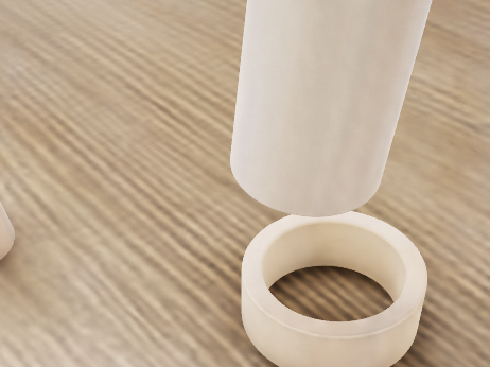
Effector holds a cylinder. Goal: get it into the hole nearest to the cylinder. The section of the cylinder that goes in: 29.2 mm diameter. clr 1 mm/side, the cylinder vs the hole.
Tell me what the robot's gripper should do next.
Swing the cylinder's top 5.5° to the left, pivoting on its lower end. Move the cylinder 7.6 mm to the right and 4.0 mm away from the viewer. Then slide it straight in.
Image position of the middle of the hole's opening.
[333, 267]
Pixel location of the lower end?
[305, 166]
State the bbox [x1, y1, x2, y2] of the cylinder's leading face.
[230, 120, 380, 218]
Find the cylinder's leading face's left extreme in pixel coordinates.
[230, 156]
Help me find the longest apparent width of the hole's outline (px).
144
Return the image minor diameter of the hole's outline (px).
99
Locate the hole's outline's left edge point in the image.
[261, 261]
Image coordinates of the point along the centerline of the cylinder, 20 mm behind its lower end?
[322, 77]
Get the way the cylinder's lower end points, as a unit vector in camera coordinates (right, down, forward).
[-0.04, 0.66, 0.75]
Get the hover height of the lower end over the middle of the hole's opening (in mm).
30.2
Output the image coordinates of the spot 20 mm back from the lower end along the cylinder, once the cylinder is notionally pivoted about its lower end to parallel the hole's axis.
[311, 75]
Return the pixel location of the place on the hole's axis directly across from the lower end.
[345, 156]
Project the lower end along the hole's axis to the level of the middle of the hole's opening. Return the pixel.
[297, 277]
